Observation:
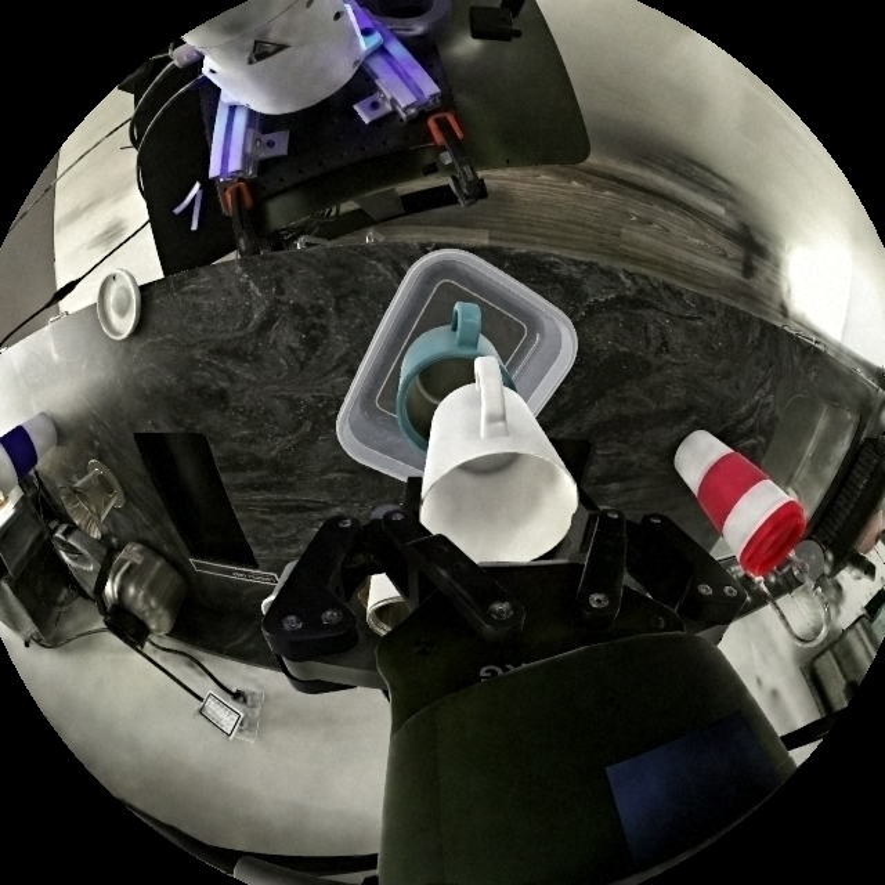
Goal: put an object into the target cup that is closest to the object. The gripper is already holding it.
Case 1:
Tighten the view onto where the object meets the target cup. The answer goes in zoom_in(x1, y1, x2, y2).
zoom_in(300, 310, 580, 590)
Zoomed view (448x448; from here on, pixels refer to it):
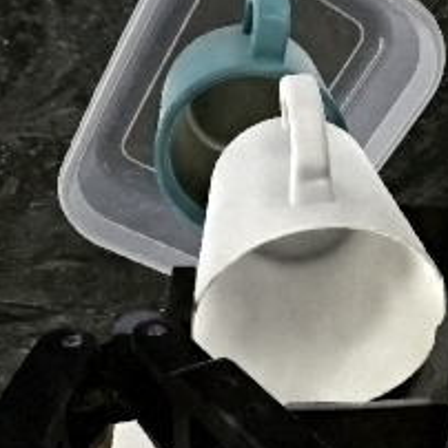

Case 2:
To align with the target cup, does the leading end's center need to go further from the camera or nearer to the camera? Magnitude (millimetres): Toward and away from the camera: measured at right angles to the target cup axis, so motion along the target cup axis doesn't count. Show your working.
Leading end at (291, 191), target cup at (253, 161)
Gap along the axis ≈ 10.3 mm
Pushed straight in, it lands at (288, 179)
Its miss has a component of 25.6 px further from the camera
Scale that way ≈ 2.15 px/mm
Offset = 25.6 / 2.15 = 11.9 mm
=> Nearer, 11.9 mm

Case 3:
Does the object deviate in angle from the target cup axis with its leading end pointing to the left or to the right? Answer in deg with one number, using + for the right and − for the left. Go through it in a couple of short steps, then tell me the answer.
Leading end at (291, 191)
50 mm back along its center line: (307, 264)
If it were straight, that would be at (312, 264)
The difference has a component of 4.8 px to the left
At about 3.1 px/mm, that's 4.8 / 3.1 = 1.5 mm
Its tail end leans asin(1.5 / 50) = 2° that way, so its leading end points to the right
=> +2

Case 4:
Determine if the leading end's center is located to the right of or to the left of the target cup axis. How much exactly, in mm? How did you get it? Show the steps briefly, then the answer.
Leading end at (291, 191), target cup at (253, 161)
Gap along the axis ≈ 10.3 mm
Pushed straight in, it lands at (288, 179)
Its miss has a component of 30.0 px to the right
Scale that way ≈ 2.42 px/mm
Offset = 30.0 / 2.42 = 12.4 mm
=> Right, 12.4 mm
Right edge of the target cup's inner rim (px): (342, 140)
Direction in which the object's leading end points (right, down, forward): [0.00, -0.51, 0.86]
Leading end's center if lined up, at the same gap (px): (255, 172)
